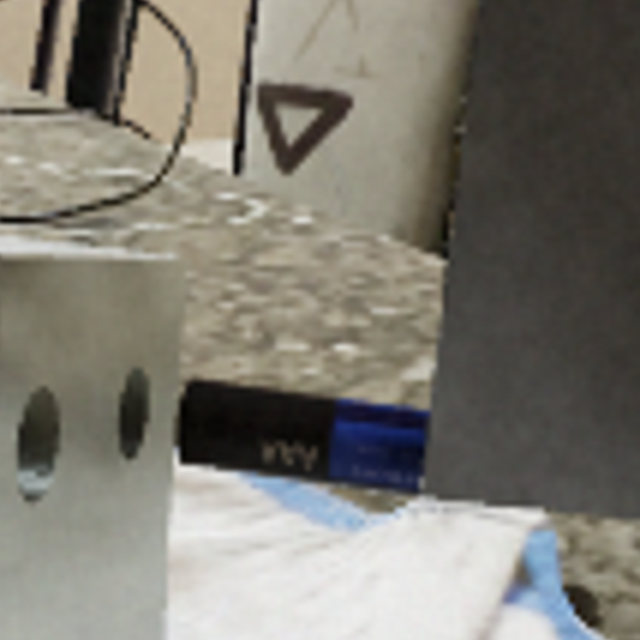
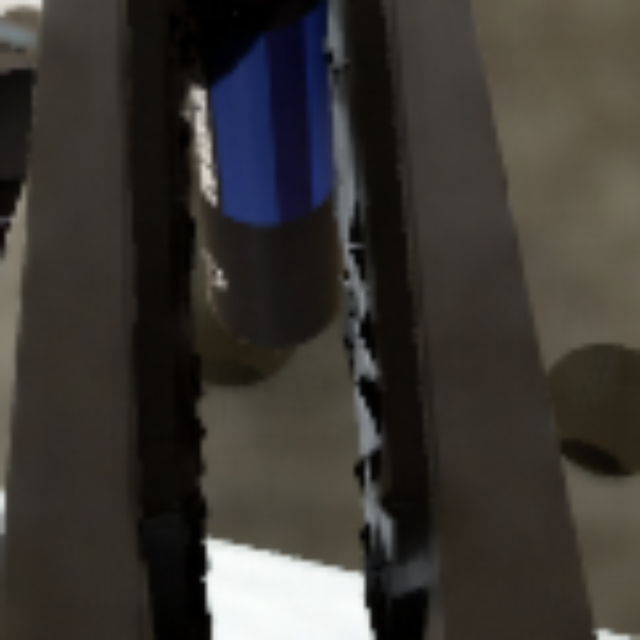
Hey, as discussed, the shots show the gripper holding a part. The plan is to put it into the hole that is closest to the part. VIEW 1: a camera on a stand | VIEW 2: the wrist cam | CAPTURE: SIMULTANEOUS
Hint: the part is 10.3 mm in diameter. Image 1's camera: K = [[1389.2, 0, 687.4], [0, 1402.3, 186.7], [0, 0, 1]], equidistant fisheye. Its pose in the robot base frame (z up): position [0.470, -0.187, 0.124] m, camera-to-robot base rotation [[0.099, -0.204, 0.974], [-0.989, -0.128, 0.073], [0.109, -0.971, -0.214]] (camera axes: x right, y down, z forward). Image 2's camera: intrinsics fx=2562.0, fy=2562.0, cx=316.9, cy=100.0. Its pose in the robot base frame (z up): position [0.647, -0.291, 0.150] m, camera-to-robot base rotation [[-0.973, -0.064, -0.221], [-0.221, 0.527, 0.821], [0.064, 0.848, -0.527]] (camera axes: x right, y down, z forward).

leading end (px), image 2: (277, 296)
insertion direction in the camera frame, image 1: [-0.99, -0.10, -0.07]
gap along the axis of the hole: 6.9 mm
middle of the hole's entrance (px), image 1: (134, 413)
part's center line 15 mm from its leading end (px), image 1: (307, 438)
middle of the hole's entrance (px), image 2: (229, 321)
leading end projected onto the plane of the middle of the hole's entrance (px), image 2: (271, 337)

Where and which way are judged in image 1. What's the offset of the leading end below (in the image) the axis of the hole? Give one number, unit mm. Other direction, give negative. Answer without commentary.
-0.1

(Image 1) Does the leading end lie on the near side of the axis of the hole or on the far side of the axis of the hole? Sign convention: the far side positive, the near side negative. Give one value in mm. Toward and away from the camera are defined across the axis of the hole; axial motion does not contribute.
-3.6

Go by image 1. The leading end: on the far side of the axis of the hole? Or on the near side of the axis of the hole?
near side
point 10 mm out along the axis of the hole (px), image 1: (213, 424)
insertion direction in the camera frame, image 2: [-0.08, 0.53, 0.84]

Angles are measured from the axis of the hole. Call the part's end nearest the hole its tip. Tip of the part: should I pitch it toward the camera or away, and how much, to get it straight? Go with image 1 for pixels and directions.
Away, 7°

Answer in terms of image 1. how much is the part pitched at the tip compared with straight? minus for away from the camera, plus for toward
+7°
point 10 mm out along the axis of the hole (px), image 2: (235, 261)
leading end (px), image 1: (180, 419)
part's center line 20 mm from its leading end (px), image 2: (265, 148)
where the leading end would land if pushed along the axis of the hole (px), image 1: (125, 412)
